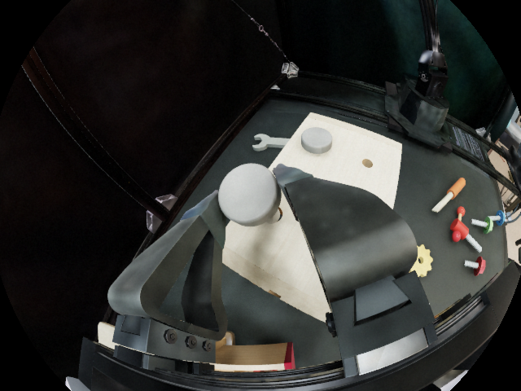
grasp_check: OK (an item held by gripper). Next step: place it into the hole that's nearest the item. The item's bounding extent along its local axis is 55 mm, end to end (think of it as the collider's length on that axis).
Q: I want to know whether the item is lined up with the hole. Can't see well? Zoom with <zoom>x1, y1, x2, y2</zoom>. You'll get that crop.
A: <zoom>200, 140, 320, 260</zoom>
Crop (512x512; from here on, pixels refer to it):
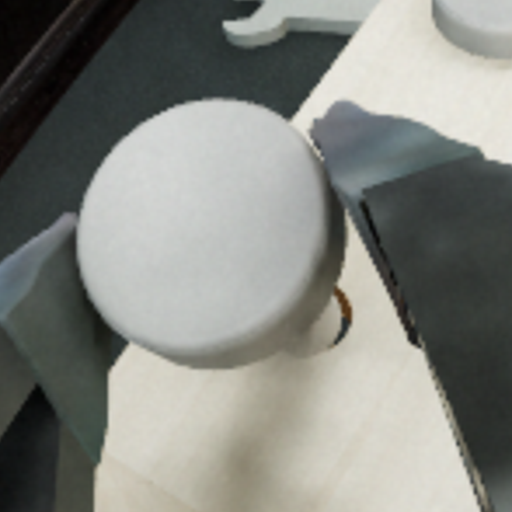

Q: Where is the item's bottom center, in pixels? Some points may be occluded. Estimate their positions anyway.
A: (303, 320)

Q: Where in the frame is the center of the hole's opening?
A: (311, 316)

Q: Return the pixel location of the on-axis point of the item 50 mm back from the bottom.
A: (207, 230)

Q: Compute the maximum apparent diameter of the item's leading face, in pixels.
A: 79 px

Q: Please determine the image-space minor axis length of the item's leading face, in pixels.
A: 74 px

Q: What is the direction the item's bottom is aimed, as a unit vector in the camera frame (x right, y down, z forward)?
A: [0.29, 0.32, 0.90]

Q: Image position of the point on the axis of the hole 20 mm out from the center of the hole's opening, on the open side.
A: (299, 266)

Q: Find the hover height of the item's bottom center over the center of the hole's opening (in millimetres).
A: 11 mm

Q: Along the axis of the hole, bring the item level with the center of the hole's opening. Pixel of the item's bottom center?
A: (309, 343)

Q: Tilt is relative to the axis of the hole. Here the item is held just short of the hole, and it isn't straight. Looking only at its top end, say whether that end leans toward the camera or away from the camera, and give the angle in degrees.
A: Toward the camera, 10.0°

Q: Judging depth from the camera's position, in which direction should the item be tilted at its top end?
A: Away from the camera's position

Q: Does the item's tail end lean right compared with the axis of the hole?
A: no

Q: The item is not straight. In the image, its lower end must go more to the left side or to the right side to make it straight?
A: left

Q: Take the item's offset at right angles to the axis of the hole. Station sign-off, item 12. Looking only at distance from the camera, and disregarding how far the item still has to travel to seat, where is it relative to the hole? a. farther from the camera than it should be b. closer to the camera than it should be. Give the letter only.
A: b
